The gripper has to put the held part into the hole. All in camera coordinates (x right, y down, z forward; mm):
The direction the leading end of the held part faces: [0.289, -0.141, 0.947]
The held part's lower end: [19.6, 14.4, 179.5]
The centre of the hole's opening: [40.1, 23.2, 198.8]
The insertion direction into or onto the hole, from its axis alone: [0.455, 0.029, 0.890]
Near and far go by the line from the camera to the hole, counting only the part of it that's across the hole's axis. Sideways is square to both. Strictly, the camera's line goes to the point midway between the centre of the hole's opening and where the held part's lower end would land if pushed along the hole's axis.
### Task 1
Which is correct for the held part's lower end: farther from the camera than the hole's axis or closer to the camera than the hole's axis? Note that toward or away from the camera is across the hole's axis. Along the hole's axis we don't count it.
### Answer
Farther
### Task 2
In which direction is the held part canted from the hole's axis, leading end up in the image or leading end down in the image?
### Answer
Up
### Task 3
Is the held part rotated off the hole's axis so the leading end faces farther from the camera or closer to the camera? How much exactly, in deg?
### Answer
Farther, 8 degrees
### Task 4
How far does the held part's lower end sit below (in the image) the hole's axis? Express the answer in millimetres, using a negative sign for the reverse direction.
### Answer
-9.9
